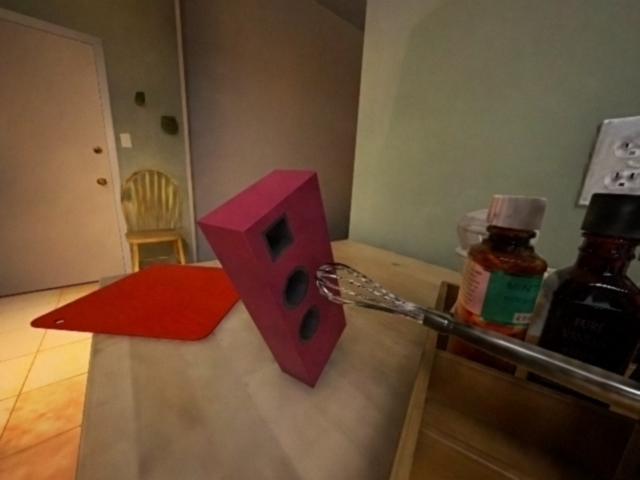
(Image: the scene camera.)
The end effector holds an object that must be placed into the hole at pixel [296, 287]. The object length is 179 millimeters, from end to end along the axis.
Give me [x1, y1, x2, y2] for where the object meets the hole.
[190, 140, 440, 390]
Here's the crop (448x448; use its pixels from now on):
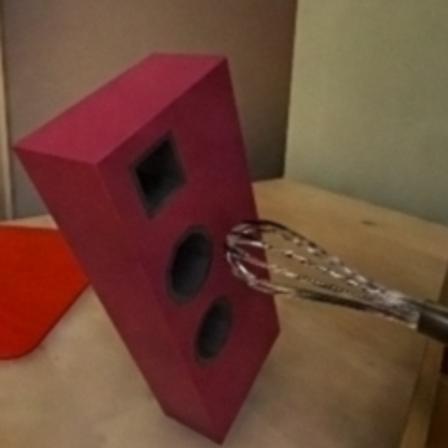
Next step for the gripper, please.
Tilt the object's back end 5° toward the top of the picture, pivoting on its leading end. Move the object 1.04 cm toward the bottom of the picture and 0.88 cm away from the viewer. Then slide it straight in.
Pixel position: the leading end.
[229, 240]
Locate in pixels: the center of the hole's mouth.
[191, 264]
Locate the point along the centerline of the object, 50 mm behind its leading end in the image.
[399, 306]
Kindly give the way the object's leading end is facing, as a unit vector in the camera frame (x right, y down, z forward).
[-0.81, -0.24, 0.53]
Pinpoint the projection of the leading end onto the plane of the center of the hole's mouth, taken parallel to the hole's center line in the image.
[186, 229]
